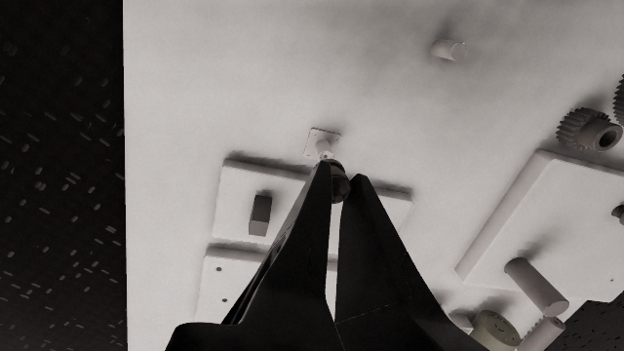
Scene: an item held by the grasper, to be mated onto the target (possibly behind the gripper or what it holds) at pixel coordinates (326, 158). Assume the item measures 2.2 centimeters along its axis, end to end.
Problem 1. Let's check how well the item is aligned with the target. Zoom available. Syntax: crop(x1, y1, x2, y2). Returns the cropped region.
crop(270, 110, 380, 220)
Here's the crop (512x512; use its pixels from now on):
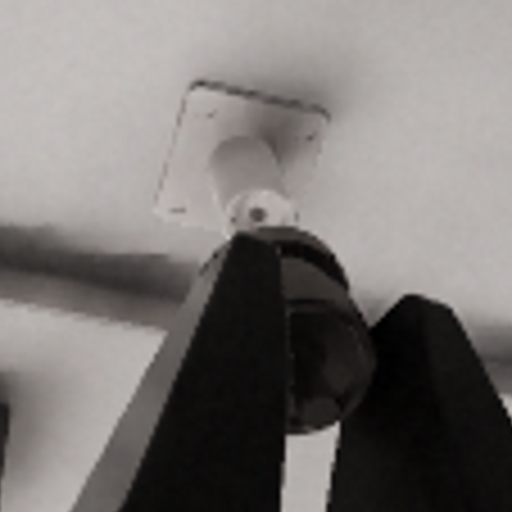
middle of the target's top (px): (260, 222)
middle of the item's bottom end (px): (268, 294)
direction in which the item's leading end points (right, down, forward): [-0.14, -0.44, 0.89]
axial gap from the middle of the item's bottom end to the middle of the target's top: 21 mm
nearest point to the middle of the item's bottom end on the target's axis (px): (293, 317)
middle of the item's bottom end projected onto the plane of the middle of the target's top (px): (238, 201)
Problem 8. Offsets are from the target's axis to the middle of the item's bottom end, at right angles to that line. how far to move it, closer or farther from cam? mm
farther, 3 mm
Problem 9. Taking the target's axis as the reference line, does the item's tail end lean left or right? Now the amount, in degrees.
right, 3 degrees
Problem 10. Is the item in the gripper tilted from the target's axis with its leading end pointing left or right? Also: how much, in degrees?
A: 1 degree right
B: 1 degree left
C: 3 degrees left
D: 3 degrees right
C
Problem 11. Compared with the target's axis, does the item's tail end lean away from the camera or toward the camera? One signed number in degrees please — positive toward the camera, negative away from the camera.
2
